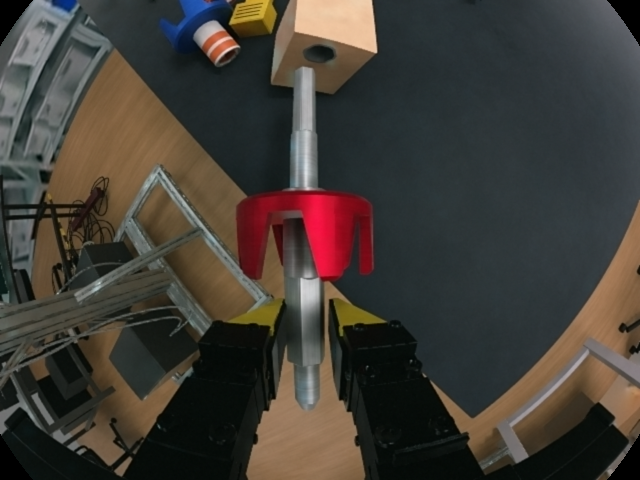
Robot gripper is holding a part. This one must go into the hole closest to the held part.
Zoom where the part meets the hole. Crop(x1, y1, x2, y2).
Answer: crop(240, 30, 360, 150)
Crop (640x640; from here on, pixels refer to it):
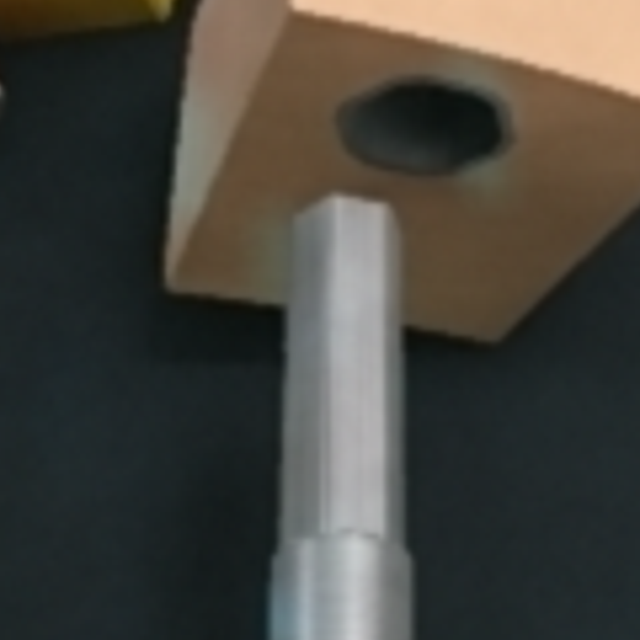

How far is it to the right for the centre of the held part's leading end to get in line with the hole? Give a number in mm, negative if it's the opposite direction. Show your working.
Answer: Leading end at (346, 222), hole at (425, 128)
Gap along the axis ≈ 11.9 mm
Pushed straight in, it lands at (351, 129)
Its miss has a component of 74.0 px to the left
Scale that way ≈ 10.17 px/mm
Offset = 74.0 / 10.17 = 7.3 mm
So: 7.3

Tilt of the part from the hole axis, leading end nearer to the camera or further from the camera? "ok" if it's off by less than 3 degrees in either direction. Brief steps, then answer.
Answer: Leading end at (346, 222)
30 mm back along its center line: (342, 482)
If it were straight, that would be at (334, 497)
The difference has a component of 12.9 px nearer to the camera
At about 4.02 px/mm, that's 12.9 / 4.02 = 3.2 mm
Its tail end leans asin(3.2 / 30) = 6° that way, so its leading end points further from the camera
So: Further

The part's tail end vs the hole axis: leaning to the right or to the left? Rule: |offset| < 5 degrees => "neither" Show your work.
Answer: Leading end at (346, 222)
30 mm back along its center line: (342, 482)
If it were straight, that would be at (334, 497)
The difference has a component of 8.7 px to the right
At about 11.3 px/mm, that's 8.7 / 11.3 = 0.8 mm
Its tail end leans asin(0.8 / 30) = 2° that way, so its leading end points to the left
So: neither
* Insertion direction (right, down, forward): [0.02, -1.00, -0.08]
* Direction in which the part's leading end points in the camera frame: [-0.01, -1.00, 0.02]
